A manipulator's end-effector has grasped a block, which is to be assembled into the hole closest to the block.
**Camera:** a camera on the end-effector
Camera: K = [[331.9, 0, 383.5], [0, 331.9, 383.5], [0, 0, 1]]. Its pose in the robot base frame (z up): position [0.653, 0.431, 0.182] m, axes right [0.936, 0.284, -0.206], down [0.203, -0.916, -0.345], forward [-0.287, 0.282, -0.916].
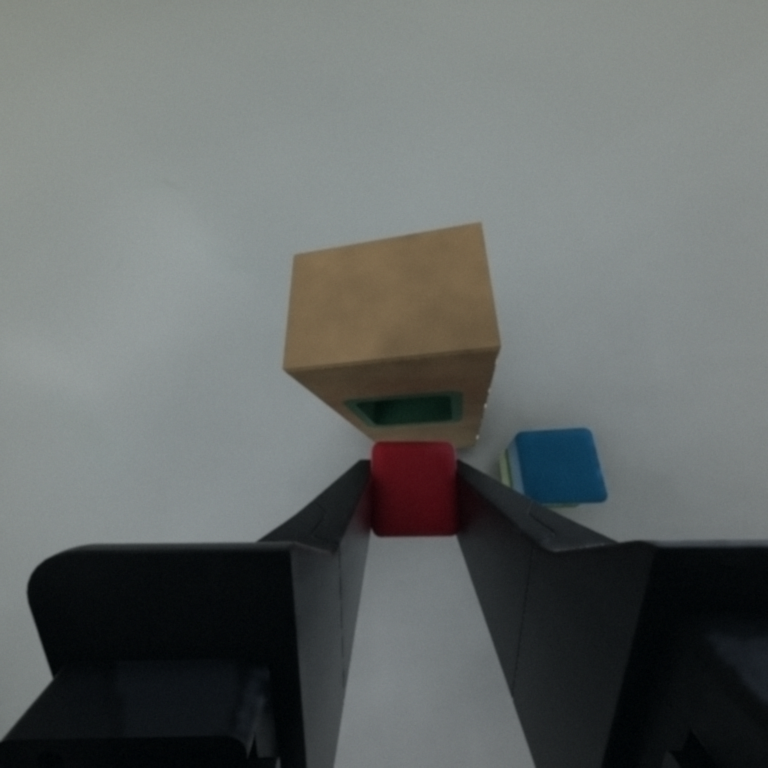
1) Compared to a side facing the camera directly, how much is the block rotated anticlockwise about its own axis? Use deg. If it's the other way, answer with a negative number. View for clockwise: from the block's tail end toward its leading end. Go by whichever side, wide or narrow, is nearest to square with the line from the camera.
-8

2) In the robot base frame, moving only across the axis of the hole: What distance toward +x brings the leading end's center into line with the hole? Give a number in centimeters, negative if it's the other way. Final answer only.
0.06

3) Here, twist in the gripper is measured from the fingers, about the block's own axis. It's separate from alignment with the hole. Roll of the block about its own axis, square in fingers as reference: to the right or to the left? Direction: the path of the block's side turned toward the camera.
right

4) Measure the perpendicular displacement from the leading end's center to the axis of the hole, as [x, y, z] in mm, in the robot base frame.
[0.6, 0.2, 3.1]

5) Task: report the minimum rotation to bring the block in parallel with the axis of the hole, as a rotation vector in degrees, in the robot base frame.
[-4, -1, 2]

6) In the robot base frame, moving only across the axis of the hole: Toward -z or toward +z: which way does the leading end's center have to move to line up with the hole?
+z

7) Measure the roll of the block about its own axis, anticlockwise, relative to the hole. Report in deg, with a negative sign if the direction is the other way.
-16

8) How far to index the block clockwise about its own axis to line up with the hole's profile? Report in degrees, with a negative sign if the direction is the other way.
-16

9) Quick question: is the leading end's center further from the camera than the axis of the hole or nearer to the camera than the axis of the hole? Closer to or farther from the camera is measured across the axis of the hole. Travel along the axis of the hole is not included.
further

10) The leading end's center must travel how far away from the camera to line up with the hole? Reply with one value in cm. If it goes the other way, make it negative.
-0.32

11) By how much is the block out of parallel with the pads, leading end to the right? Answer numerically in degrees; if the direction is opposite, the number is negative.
0

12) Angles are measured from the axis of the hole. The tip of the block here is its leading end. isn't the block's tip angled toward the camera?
yes

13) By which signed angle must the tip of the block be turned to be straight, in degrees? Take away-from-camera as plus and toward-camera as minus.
+5°
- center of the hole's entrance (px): [408, 412]
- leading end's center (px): [408, 444]
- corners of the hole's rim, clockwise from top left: [353, 402], [450, 394], [452, 420], [376, 425]
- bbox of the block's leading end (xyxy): [371, 440, 455, 448]
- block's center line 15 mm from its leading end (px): [410, 492]
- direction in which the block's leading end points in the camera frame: [0.00, -0.96, 0.27]
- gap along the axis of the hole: 1.01 cm
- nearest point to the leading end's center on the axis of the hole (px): [409, 442]
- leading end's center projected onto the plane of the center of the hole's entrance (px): [407, 415]
